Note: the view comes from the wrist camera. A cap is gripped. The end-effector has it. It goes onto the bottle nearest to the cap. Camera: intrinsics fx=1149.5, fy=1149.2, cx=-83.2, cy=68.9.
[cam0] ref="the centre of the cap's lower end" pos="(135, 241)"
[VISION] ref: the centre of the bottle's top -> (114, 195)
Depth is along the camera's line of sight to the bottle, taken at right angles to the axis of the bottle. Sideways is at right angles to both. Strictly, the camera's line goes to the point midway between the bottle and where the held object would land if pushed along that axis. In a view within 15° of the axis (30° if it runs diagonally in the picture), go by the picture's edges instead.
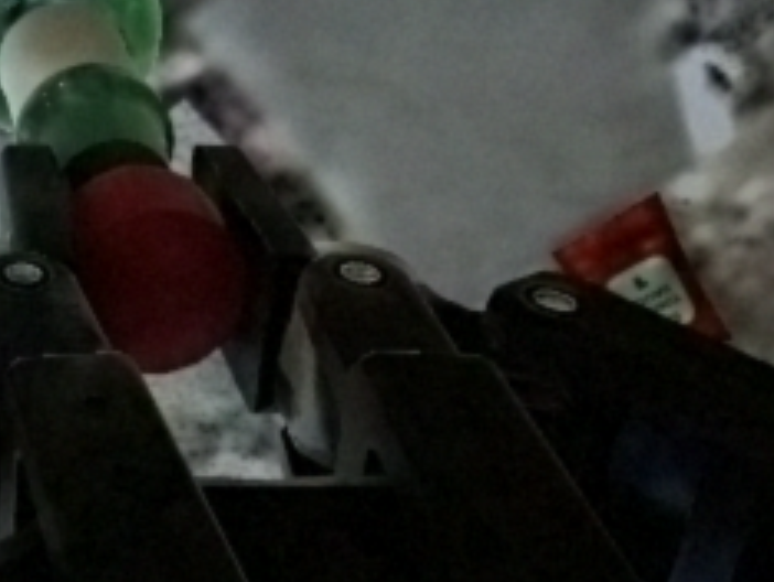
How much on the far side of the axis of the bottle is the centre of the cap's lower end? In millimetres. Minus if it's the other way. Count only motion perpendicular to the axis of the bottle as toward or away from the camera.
1.8

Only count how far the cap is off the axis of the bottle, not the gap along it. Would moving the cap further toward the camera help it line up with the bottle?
Yes

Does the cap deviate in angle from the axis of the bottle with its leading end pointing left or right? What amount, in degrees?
0°

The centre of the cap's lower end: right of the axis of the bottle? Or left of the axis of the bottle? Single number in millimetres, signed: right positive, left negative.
0.3

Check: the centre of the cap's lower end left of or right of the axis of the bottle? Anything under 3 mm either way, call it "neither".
neither

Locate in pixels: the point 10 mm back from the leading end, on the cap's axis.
(148, 276)

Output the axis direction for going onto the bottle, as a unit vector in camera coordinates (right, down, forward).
[0.00, -0.33, 0.95]

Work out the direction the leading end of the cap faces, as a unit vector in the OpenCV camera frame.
[0.00, -0.32, 0.95]

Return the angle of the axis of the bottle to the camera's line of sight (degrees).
27

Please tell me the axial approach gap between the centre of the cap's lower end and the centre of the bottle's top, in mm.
11.5

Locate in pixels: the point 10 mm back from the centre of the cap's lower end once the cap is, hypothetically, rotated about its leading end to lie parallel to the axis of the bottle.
(149, 277)

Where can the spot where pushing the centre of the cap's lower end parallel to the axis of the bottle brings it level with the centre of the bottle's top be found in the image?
(120, 204)

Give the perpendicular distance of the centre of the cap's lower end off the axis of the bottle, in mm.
1.8
